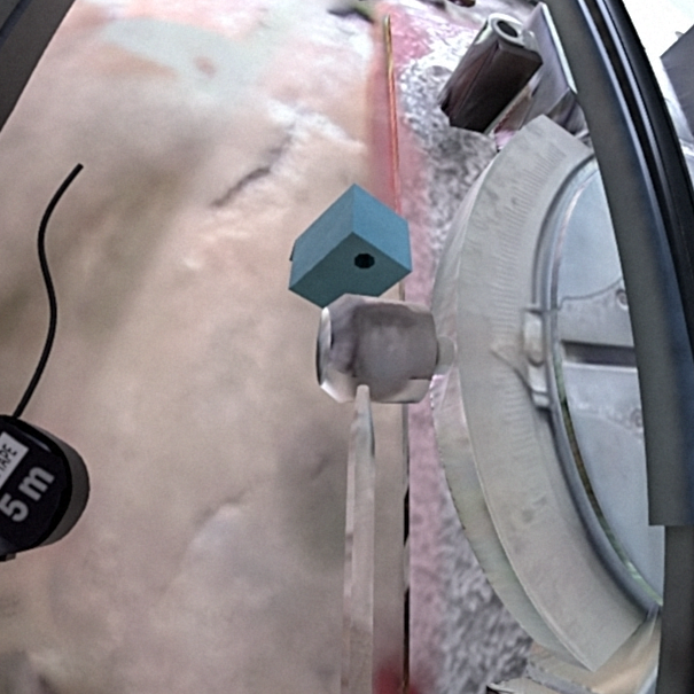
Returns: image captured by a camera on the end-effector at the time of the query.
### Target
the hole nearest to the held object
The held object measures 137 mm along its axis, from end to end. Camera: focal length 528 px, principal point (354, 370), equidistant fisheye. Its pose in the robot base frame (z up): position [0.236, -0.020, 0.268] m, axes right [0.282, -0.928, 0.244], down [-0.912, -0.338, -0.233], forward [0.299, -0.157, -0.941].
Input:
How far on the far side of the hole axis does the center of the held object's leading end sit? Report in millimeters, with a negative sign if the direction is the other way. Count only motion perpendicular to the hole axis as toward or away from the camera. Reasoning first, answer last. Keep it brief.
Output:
Leading end at (363, 387), hole at (364, 261)
Gap along the axis ≈ 71.7 mm
Pushed straight in, it lands at (364, 250)
Its miss has a component of 11.1 px toward the camera
Scale that way ≈ 1.7 px/mm
Offset = 11.1 / 1.7 = 6.5 mm
Answer: -6.5
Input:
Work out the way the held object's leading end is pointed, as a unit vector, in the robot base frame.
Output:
[0.93, 0.18, -0.31]
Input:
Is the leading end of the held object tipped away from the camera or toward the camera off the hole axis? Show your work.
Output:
If it were straight, the held object would be seen about 56° from end-on
It's seen about 59° from end-on
Its tail end leans 59 - 56 = 3° away from the camera, so its leading end points toward the camera
Answer: Toward
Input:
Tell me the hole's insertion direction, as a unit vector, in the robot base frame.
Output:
[0.92, 0.16, -0.36]
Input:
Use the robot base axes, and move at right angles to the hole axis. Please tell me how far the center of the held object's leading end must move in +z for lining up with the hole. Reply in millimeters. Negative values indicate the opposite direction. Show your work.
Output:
Move right ≈ 0.0 mm, along [0.27, -0.93, 0.26]
Move away from the camera ≈ 6.5 mm, along [-0.29, -0.33, -0.90]
z: 0.0 × 0.26 + 6.5 × -0.9 = -5.9 mm
Answer: -5.9
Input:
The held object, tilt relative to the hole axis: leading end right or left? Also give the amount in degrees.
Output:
0°
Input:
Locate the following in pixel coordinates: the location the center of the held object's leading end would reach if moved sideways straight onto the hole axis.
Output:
(363, 398)
